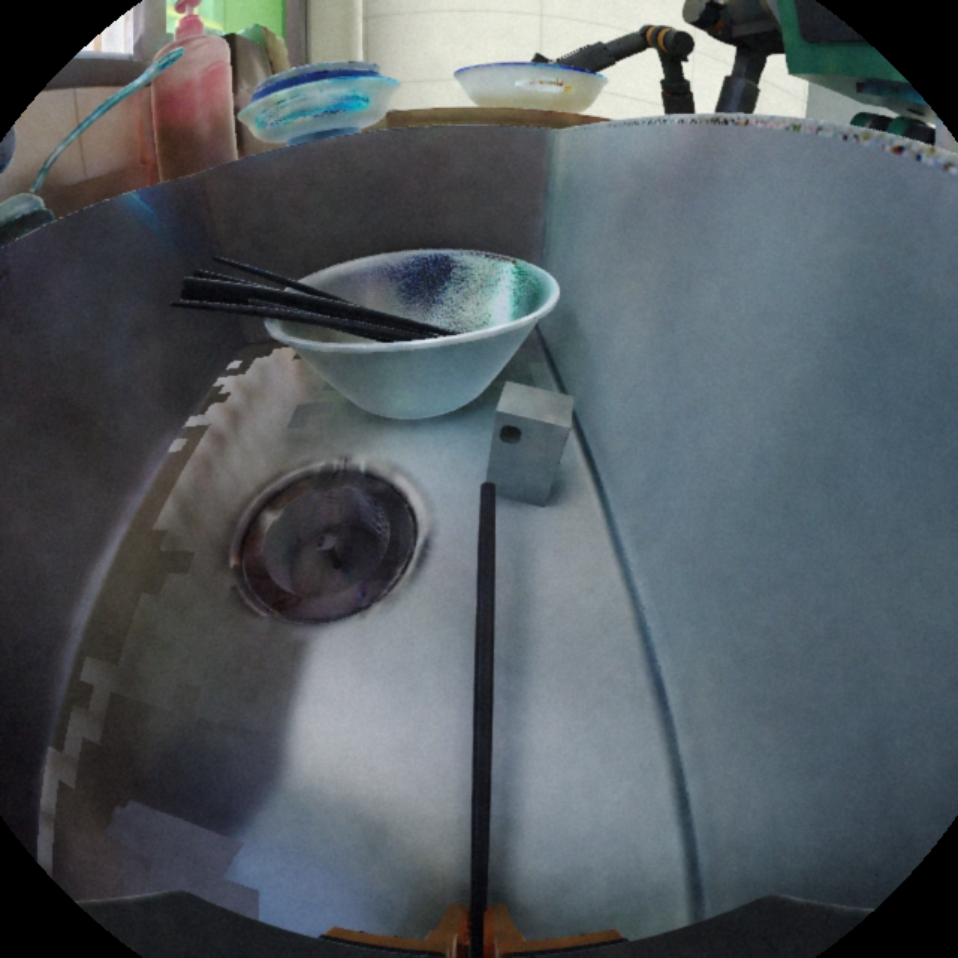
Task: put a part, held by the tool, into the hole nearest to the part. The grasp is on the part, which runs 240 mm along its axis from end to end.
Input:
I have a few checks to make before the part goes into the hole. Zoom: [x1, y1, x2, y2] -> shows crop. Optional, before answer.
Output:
[450, 410, 610, 570]
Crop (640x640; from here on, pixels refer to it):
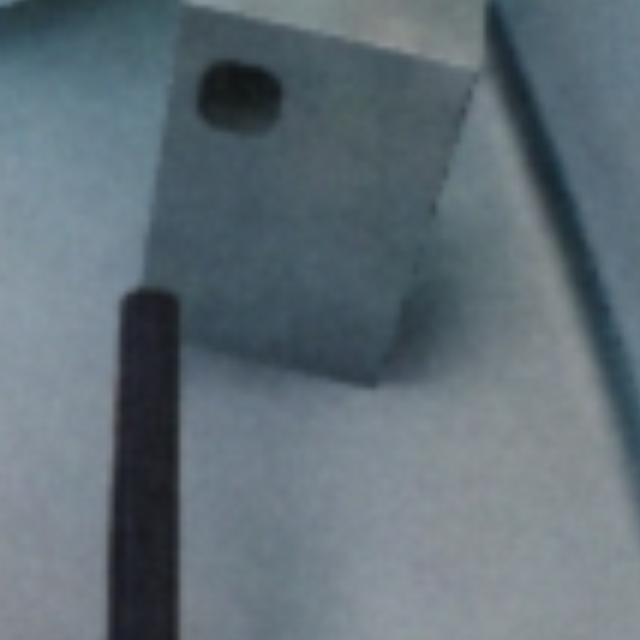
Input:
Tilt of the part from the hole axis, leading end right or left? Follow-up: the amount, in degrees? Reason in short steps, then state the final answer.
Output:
Leading end at (149, 303)
30 mm back along its center line: (146, 537)
If it were straight, that would be at (85, 510)
The difference has a component of 66.5 px right
At about 9.67 px/mm, that's 66.5 / 9.67 = 6.9 mm
Its rear end leans asin(6.9 / 30) = 13° that way, so its leading end points left
Answer: 13° left
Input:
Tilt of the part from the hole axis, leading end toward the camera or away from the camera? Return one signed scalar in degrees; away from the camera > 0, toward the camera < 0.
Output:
-6
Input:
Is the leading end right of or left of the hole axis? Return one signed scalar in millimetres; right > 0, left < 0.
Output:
-3.3
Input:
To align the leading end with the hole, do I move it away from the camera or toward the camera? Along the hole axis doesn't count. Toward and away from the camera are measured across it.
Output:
Toward
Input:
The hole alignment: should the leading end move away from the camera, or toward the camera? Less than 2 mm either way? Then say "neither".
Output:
Toward
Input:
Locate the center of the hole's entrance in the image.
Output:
(239, 99)
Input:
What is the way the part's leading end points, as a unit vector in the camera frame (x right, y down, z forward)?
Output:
[0.02, -0.80, 0.60]
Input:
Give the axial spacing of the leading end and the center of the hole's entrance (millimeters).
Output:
27.3
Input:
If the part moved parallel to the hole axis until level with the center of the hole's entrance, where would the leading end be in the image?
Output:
(196, 151)
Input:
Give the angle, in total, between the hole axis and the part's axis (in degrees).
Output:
14
